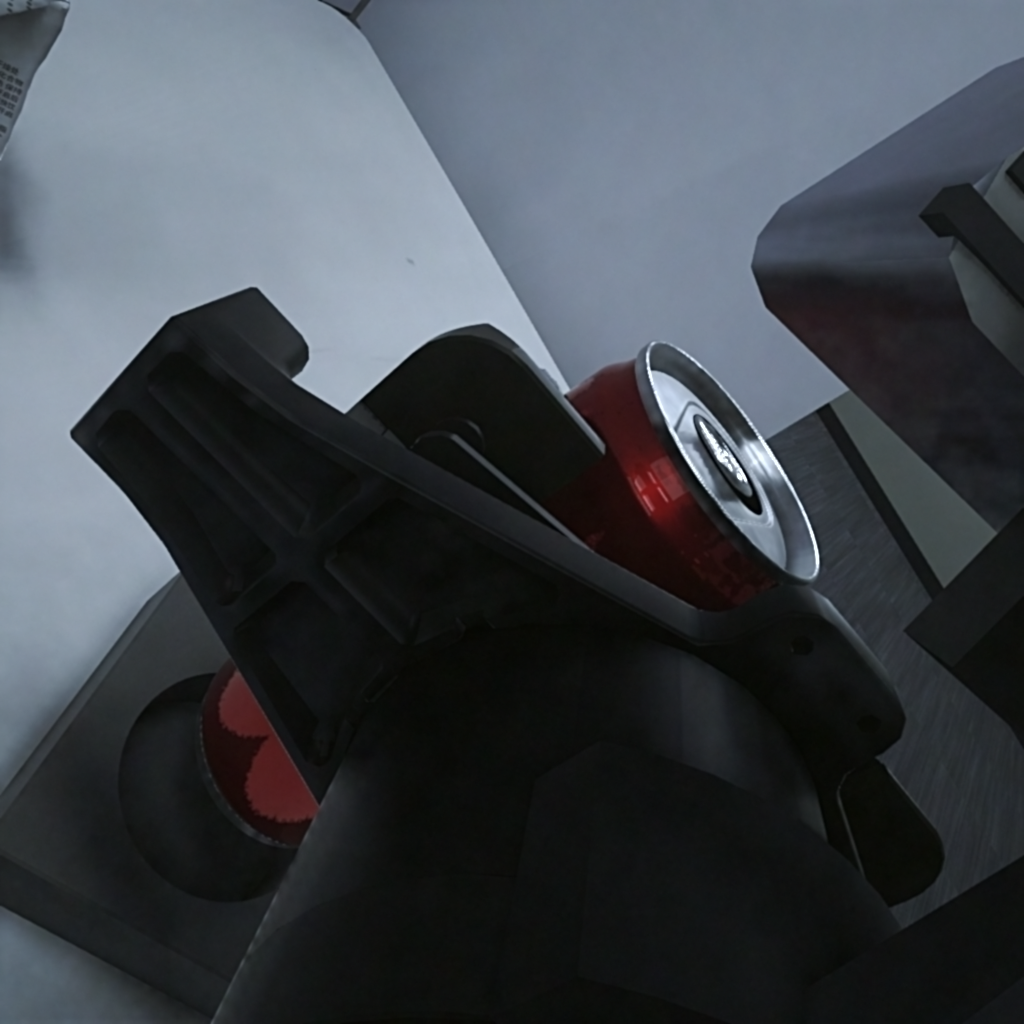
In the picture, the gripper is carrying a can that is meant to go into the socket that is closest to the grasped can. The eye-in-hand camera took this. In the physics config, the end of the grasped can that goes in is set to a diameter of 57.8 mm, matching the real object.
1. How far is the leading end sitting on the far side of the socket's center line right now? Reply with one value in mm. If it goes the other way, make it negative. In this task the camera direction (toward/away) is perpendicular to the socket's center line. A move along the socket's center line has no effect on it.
11
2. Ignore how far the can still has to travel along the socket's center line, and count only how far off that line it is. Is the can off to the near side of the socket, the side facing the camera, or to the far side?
far
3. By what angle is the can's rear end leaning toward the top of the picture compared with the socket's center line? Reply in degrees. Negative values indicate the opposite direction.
2
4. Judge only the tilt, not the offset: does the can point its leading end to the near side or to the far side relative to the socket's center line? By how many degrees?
Near side, 4°
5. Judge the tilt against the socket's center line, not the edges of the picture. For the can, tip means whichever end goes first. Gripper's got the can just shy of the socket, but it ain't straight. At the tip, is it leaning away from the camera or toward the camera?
Toward
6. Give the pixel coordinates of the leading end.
(282, 750)
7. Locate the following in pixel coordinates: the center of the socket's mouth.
(232, 780)
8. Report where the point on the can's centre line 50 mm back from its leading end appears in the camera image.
(401, 673)
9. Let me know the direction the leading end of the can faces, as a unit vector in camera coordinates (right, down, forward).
[-0.71, 0.51, 0.48]
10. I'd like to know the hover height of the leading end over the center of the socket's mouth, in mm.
10 mm
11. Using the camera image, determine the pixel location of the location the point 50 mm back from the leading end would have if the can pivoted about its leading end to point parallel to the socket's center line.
(395, 684)
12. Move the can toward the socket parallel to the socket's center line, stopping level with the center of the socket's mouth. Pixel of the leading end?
(262, 761)
